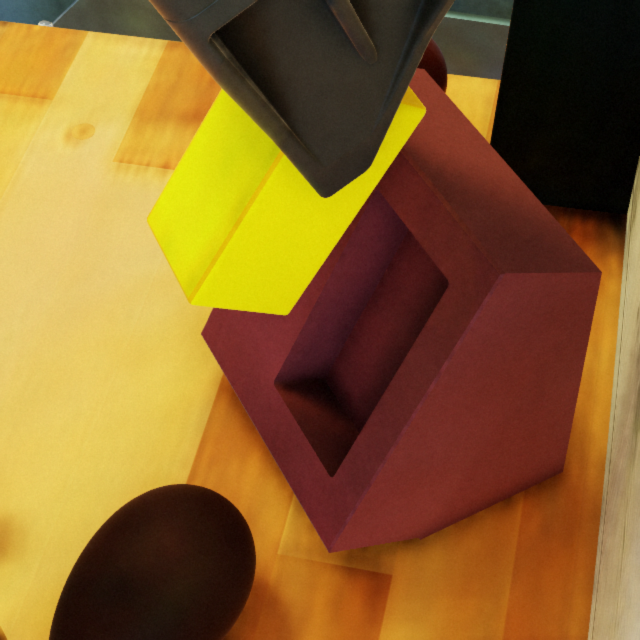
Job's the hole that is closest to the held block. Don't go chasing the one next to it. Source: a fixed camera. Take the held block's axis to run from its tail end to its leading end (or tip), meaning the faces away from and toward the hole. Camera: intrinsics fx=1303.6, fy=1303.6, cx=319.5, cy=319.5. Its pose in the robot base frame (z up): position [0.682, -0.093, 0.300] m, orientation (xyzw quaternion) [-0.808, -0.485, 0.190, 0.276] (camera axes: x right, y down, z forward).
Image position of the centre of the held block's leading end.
(328, 177)
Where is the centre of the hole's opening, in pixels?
(353, 337)
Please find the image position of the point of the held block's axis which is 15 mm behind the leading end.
(275, 167)
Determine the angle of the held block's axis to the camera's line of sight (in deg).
50°
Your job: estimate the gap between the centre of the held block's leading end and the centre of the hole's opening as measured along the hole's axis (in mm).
14.0 mm
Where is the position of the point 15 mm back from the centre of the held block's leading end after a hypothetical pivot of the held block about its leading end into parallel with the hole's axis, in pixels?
(273, 175)
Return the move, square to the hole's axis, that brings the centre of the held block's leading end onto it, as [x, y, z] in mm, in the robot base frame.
[17.6, -16.0, -29.3]
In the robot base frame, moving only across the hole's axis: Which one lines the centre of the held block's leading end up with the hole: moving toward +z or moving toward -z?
-z
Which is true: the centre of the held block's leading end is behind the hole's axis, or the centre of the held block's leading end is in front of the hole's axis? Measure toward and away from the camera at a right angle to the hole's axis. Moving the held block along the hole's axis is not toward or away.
in front
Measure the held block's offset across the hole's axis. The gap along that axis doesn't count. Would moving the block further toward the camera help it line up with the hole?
No
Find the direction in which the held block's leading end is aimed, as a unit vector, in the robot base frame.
[0.03, 0.81, -0.58]
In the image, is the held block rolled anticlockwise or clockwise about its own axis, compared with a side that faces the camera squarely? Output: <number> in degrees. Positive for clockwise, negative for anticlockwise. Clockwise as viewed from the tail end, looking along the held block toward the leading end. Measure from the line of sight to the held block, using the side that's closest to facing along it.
32
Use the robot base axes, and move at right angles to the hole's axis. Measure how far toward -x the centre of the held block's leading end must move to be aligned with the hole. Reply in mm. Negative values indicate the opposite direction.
-17.6
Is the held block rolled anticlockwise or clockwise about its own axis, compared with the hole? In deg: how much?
clockwise, 1°
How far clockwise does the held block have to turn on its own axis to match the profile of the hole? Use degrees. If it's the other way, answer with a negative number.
-1
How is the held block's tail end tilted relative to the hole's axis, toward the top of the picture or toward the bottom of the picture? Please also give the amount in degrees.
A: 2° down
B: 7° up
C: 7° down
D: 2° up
B
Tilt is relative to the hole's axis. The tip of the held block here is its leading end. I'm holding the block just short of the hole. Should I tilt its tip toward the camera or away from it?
Toward the camera.
